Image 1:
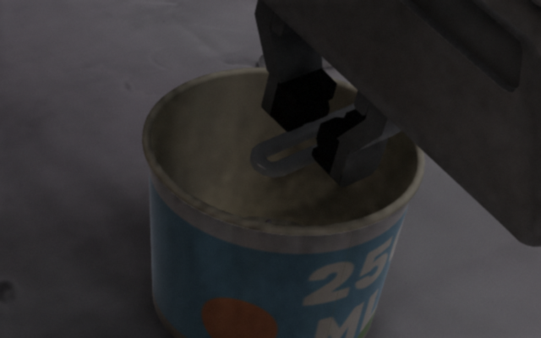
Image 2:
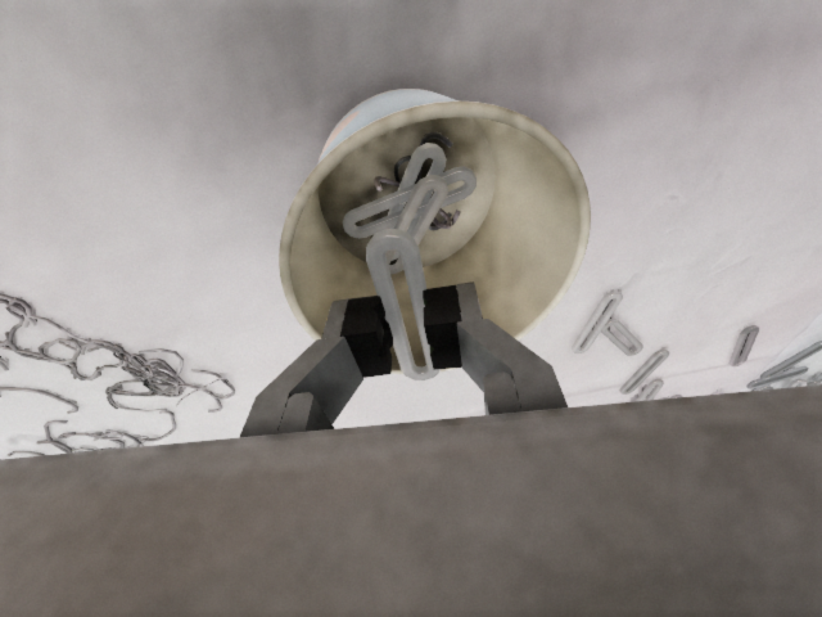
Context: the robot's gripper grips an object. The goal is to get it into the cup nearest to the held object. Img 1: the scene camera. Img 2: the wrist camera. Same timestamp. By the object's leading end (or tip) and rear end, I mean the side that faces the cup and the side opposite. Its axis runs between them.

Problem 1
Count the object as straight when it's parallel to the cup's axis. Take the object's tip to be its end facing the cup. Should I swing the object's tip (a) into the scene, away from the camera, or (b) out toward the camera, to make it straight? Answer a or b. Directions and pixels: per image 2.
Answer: b
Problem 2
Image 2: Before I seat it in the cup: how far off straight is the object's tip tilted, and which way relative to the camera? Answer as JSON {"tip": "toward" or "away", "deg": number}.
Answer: {"tip": "away", "deg": 3}
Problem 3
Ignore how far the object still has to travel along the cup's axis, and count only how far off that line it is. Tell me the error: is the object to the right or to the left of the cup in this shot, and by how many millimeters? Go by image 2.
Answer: To the left, 13 millimeters
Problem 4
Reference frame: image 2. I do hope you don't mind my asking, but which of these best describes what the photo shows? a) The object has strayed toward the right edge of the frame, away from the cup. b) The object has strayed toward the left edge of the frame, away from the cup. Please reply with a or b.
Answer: b
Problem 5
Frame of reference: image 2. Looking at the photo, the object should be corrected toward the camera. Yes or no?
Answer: Yes
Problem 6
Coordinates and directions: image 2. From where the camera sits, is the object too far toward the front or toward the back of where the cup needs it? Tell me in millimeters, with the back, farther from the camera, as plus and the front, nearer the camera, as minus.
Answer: +5 mm
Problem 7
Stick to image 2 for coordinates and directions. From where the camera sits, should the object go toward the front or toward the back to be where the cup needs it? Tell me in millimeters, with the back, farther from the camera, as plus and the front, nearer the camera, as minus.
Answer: -5 mm
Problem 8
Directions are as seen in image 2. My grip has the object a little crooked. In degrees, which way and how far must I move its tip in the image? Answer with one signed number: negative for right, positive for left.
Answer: 9°
